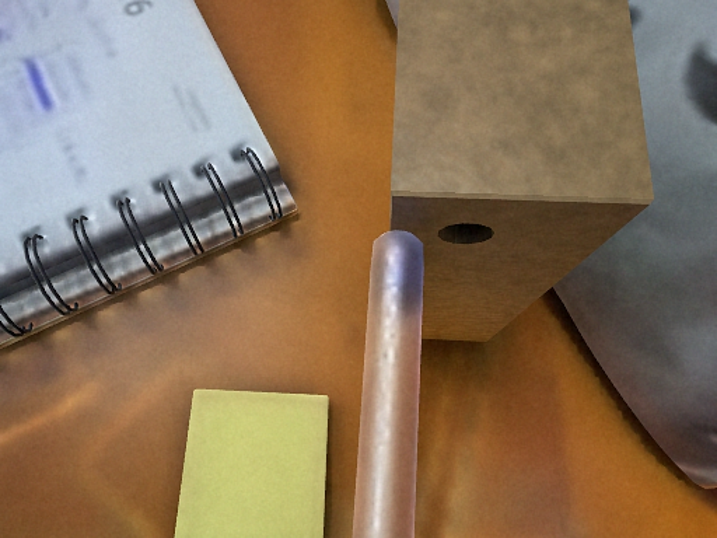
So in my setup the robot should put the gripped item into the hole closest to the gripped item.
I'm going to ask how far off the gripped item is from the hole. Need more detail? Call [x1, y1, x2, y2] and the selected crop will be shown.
[250, 130, 530, 410]
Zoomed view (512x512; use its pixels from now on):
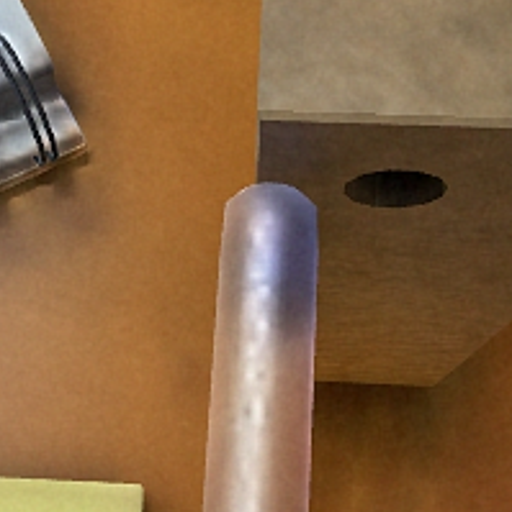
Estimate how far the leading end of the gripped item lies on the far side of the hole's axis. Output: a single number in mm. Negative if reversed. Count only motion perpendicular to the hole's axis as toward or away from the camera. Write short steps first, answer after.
Leading end at (271, 193), hole at (394, 189)
Gap along the axis ≈ 1.5 mm
Pushed straight in, it lands at (272, 174)
Its miss has a component of 14.5 px to the near side
Scale that way ≈ 4.88 px/mm
Offset = 14.5 / 4.88 = 3.0 mm
=> -3.0
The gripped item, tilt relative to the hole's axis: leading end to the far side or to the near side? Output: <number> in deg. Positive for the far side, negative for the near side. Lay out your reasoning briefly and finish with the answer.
Leading end at (271, 193)
20 mm back along its center line: (257, 459)
If it were straight, that would be at (261, 459)
The difference has a component of 0.3 px to the far side
At about 1.67 px/mm, that's 0.3 / 1.67 = 0.2 mm
Its rear end leans asin(0.2 / 20) = 1° that way, so its leading end points to the near side
=> -1
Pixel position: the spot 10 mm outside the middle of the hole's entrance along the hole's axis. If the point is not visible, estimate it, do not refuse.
(395, 313)
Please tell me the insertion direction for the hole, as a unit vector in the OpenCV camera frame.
[0.06, -0.95, 0.30]
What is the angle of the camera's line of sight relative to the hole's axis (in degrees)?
68°
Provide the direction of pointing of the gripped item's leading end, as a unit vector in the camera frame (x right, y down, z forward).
[0.07, -0.95, 0.29]
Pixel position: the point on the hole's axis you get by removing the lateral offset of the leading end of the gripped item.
(394, 207)
